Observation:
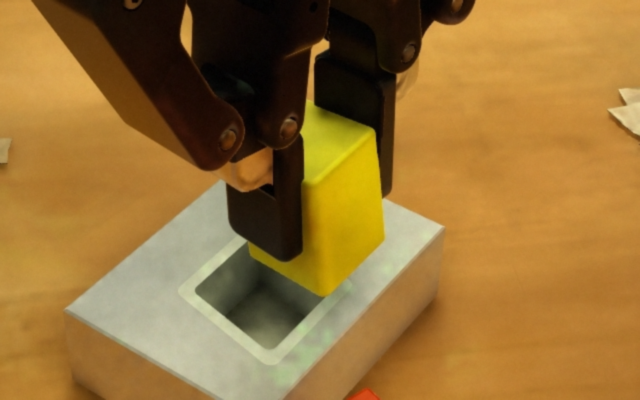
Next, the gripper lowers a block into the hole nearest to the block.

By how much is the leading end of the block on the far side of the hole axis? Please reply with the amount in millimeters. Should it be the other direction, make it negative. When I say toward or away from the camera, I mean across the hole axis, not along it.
4.0
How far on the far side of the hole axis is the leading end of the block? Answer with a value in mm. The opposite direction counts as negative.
4.0
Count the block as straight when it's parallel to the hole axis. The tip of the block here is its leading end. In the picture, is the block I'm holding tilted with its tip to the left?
No
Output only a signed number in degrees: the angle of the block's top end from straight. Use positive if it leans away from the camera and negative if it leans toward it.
7
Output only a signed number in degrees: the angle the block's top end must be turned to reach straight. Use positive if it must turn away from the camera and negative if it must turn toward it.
-7
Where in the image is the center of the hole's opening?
[264, 288]
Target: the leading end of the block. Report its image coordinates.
[317, 249]
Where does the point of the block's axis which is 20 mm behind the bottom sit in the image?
[309, 185]
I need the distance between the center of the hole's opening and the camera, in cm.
34.7 cm
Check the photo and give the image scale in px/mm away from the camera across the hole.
2.7
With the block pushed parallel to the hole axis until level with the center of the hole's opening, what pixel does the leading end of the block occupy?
[316, 278]
